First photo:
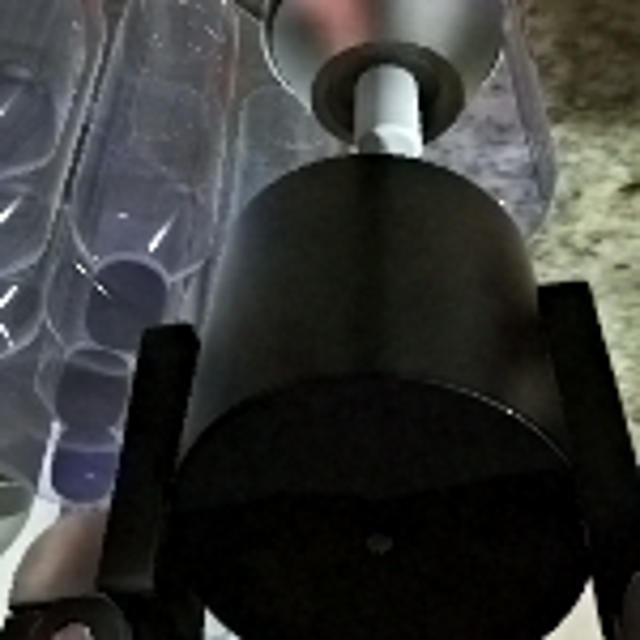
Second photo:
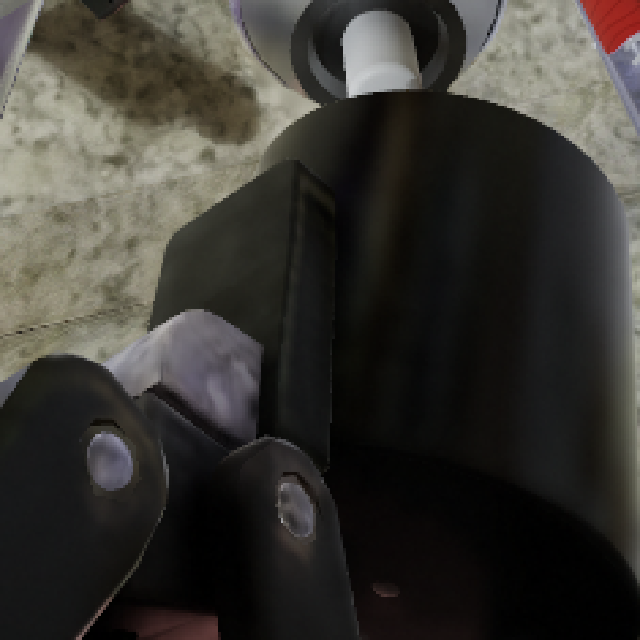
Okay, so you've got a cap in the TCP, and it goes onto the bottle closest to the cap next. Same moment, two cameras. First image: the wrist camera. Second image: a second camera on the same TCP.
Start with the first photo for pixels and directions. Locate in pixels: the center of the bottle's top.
[389, 151]
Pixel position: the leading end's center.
[373, 289]
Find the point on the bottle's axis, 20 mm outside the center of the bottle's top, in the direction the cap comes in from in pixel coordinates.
[393, 240]
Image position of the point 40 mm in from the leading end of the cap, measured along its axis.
[377, 497]
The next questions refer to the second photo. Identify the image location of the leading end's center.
[434, 228]
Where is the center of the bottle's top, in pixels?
[386, 98]
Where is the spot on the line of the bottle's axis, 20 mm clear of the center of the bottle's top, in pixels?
[399, 181]
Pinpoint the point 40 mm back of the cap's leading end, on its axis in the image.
[394, 525]
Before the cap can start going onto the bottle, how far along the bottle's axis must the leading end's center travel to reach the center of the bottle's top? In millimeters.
27.8 mm
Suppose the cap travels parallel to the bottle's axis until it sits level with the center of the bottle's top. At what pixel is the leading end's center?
[411, 106]
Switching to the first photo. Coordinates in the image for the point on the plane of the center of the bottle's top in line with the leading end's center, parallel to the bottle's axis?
[370, 161]
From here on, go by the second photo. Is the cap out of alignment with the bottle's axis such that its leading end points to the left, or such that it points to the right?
Right
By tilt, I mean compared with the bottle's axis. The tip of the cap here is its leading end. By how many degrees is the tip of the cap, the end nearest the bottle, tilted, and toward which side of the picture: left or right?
15° to the right
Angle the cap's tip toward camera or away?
away
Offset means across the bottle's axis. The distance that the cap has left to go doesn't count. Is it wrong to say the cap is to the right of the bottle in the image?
No
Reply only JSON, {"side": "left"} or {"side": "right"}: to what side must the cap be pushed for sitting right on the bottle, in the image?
{"side": "left"}
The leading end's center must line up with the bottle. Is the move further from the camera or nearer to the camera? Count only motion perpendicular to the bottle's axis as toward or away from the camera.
Nearer
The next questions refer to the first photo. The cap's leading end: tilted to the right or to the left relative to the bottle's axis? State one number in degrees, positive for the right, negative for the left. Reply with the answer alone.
0
